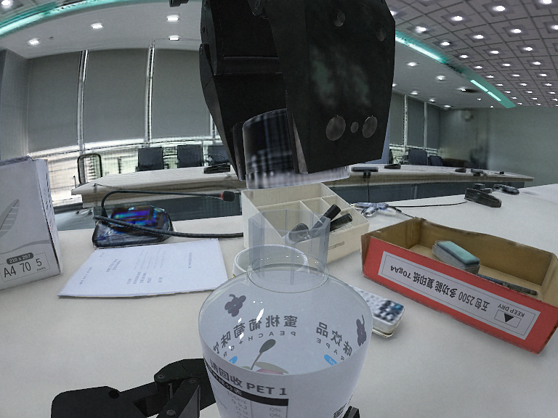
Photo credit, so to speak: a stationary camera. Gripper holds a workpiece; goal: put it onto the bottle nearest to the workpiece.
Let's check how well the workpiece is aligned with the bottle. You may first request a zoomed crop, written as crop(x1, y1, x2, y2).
crop(180, 140, 360, 320)
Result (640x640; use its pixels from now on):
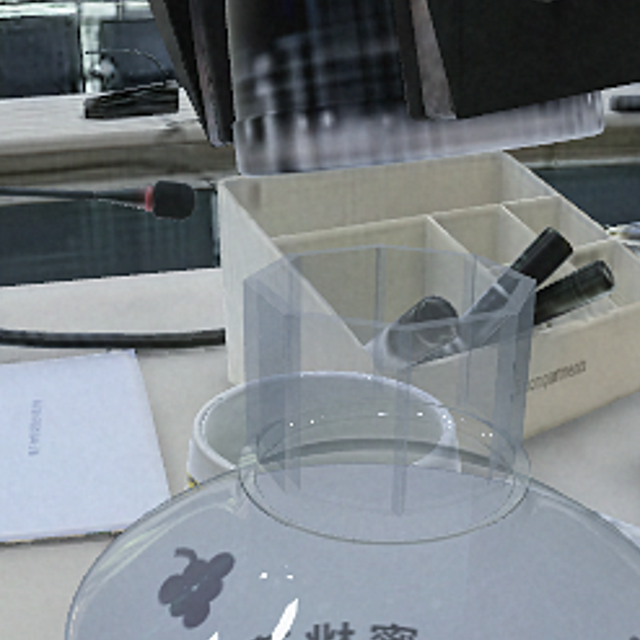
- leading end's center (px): (422, 151)
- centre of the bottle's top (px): (392, 279)
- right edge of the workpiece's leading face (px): (602, 130)
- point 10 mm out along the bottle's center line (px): (394, 168)
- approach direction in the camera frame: [-0.01, 0.97, 0.25]
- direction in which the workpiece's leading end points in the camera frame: [0.13, 0.98, 0.13]
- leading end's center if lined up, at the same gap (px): (395, 151)
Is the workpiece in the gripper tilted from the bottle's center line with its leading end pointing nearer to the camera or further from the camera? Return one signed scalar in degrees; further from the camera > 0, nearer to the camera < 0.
-6
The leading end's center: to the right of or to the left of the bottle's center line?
right
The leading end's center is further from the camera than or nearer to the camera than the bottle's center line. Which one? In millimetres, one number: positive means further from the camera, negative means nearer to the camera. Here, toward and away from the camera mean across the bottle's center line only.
0
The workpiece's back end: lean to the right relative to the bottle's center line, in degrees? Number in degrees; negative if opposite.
-8
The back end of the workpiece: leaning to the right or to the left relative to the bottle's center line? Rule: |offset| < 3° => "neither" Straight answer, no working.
left
